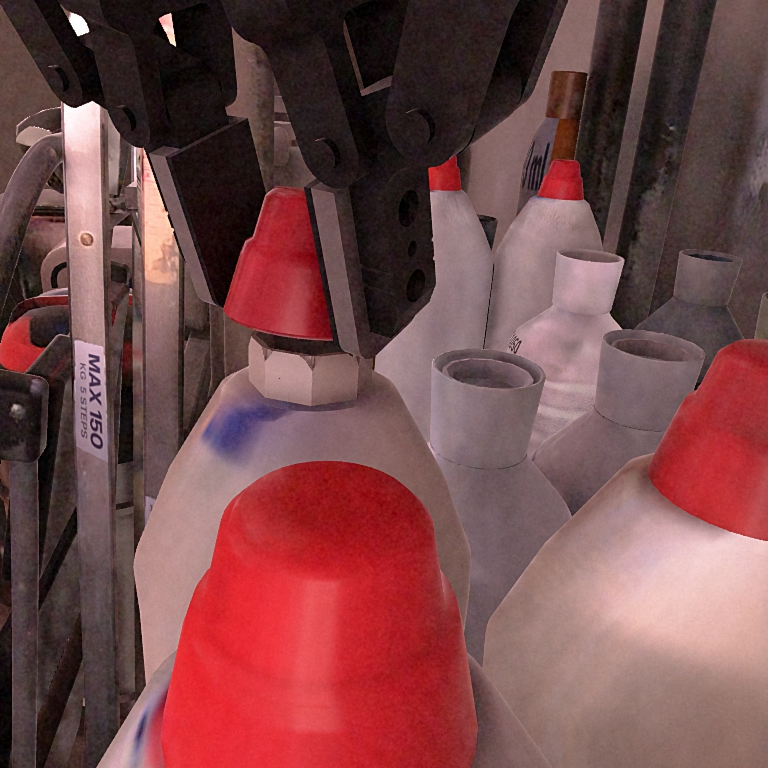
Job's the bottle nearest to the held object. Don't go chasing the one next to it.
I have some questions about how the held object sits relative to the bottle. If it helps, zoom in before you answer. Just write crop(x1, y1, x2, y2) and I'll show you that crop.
crop(160, 150, 450, 440)
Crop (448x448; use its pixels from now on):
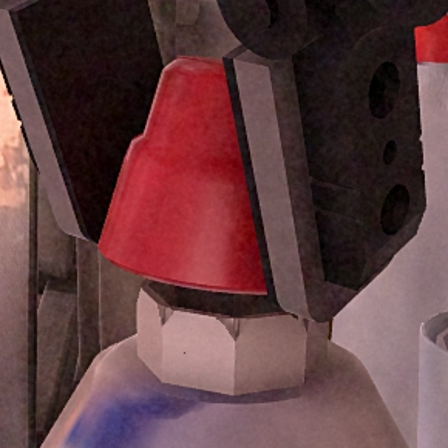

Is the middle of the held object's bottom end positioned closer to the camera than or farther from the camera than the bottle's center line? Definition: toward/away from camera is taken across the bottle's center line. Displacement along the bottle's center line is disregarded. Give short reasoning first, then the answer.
Lower end at (220, 263), bottle at (234, 286)
Gap along the axis ≈ 4.5 mm
Pushed straight on, it lands at (219, 292)
Its miss has a component of 6.7 px closer to the camera
Scale that way ≈ 2.19 px/mm
Offset = 6.7 / 2.19 = 3.1 mm
Final answer: closer

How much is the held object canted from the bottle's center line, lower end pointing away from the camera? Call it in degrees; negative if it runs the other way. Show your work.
If it were straight, the held object would be seen about 72° from end-on
It's seen about 77° from end-on
Its top leans 77 - 72 = 5° farther from the camera, so its lower end points closer to the camera
Final answer: -5

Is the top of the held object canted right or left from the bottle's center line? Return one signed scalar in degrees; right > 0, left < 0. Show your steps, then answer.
Lower end at (220, 263)
10 mm back along its center line: (227, 194)
If it were straight, that would be at (222, 195)
The difference has a component of 5.3 px right
At about 7.08 px/mm, that's 5.3 / 7.08 = 0.7 mm
Its top leans asin(0.7 / 10) = 4° that way, so its lower end points left
Final answer: 4
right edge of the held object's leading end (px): (339, 276)
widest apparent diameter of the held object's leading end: 243 px
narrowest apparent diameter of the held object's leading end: 56 px
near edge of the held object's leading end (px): (219, 294)
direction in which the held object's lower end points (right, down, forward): [-0.13, 0.94, 0.30]
